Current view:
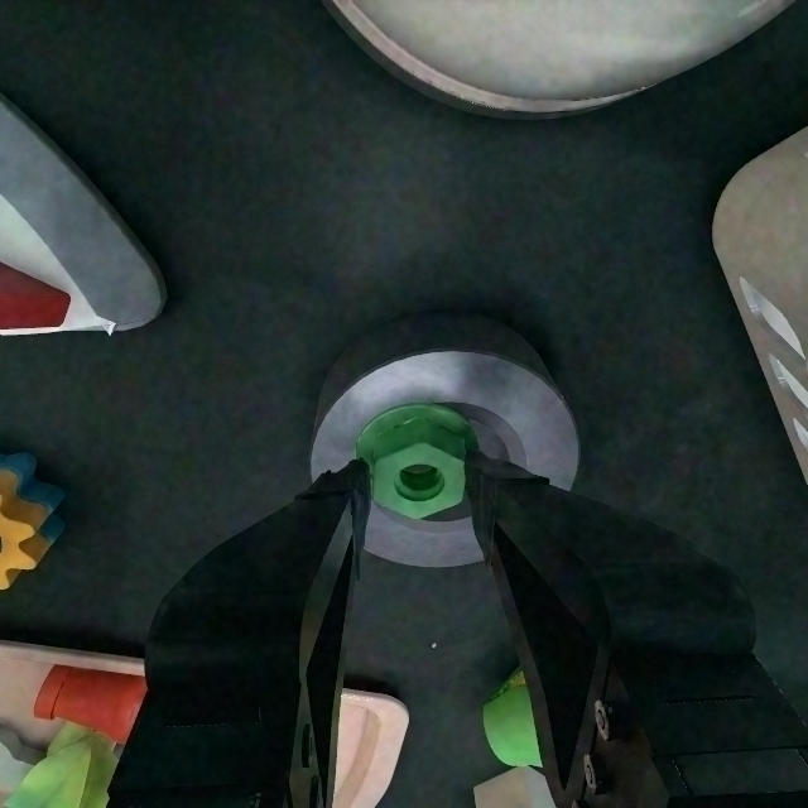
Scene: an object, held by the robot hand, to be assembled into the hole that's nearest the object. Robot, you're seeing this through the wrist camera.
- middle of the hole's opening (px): (445,472)
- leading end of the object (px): (417,452)
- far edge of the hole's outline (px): (450,521)
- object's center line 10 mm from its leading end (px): (418,476)
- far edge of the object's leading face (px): (423,497)
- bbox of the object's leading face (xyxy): [355, 401, 478, 497]
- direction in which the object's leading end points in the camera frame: [-0.03, -0.57, 0.82]
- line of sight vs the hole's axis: 38°
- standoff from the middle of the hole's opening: 2.0 mm
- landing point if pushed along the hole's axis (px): (416,448)

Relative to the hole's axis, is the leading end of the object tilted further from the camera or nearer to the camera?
nearer

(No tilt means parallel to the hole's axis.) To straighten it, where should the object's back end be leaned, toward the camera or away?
It should be leaned toward the camera.

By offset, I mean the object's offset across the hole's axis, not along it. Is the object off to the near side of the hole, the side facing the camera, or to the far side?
near
